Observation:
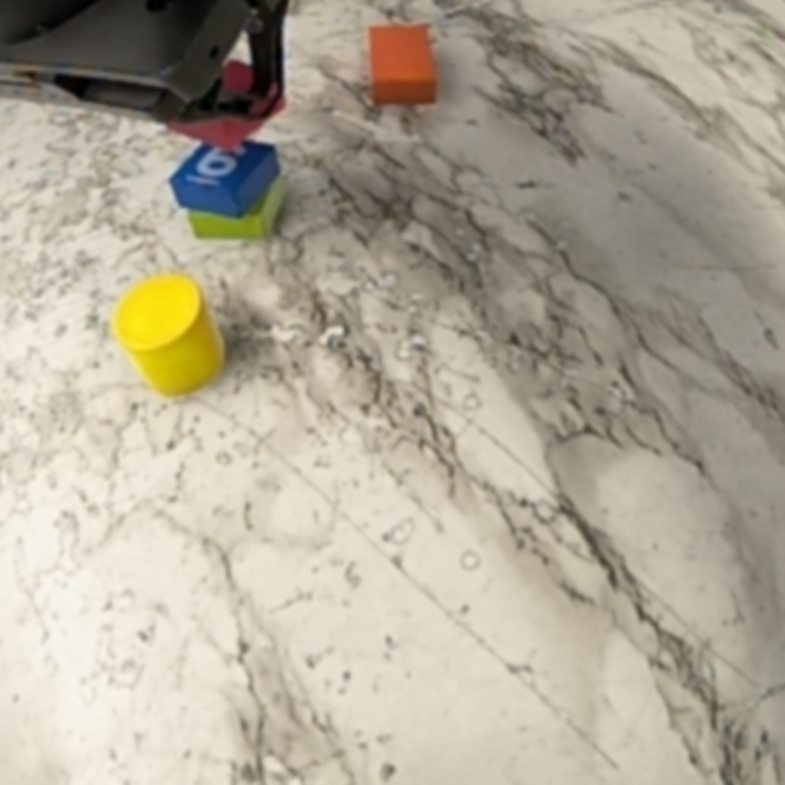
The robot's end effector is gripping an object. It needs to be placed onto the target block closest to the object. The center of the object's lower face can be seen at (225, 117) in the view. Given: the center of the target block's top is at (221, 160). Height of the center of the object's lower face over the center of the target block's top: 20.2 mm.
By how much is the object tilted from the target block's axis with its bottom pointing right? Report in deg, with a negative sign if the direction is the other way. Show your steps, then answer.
Bottom at (225, 117)
10 mm back along its center line: (221, 95)
If it were straight, that would be at (219, 95)
The difference has a component of 1.4 px right
At about 3.07 px/mm, that's 1.4 / 3.07 = 0.5 mm
Its top leans asin(0.5 / 10) = 3° that way, so its bottom points left
Answer: -3
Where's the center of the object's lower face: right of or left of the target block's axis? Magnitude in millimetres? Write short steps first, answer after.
Bottom at (225, 117), target block at (221, 160)
Gap along the axis ≈ 20.2 mm
Pushed straight on, it lands at (236, 159)
Its miss has a component of 15.0 px right
Scale that way ≈ 2.78 px/mm
Offset = 15.0 / 2.78 = 5.4 mm
Answer: Right, 5.4 mm
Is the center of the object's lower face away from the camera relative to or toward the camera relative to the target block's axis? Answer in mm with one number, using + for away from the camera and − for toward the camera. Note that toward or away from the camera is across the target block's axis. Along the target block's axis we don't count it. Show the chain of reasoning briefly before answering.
Bottom at (225, 117), target block at (221, 160)
Gap along the axis ≈ 20.2 mm
Pushed straight on, it lands at (236, 159)
Its miss has a component of 2.9 px toward the camera
Scale that way ≈ 1.51 px/mm
Offset = 2.9 / 1.51 = 1.9 mm
Answer: -1.9
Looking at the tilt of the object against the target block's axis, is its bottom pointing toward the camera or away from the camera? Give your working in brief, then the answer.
If it were straight, the object would be seen about 57° from end-on
It's seen about 52° from end-on
Its top leans 57 - 52 = 5° toward the camera, so its bottom points away from the camera
Answer: Away
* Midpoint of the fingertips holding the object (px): (231, 91)
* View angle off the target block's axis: 54°
